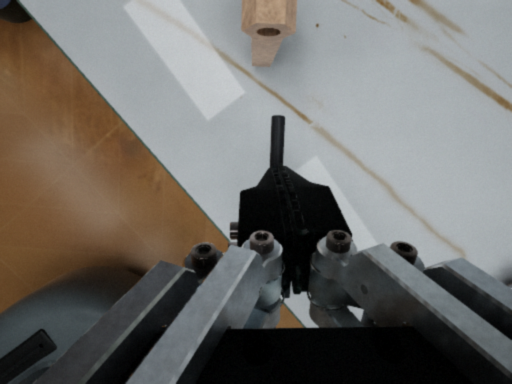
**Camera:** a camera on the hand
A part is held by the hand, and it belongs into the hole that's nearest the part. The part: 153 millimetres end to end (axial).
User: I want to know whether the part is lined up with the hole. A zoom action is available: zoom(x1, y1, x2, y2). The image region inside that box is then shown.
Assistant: zoom(210, 0, 400, 190)
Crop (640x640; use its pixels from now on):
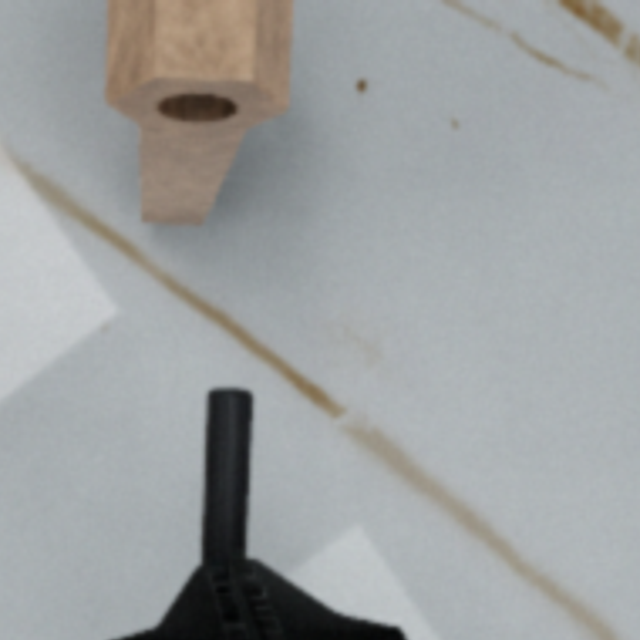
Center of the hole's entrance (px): (197, 108)
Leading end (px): (230, 389)
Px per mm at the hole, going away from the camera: 3.0
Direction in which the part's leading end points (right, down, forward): [0.03, -0.98, -0.19]
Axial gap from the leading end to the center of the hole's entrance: 31.8 mm
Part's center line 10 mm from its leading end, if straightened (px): (227, 471)
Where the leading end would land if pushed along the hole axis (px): (240, 113)

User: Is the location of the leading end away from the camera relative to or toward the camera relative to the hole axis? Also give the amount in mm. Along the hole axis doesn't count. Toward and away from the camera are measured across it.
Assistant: Away, 1.4 mm
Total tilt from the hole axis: 1.3°
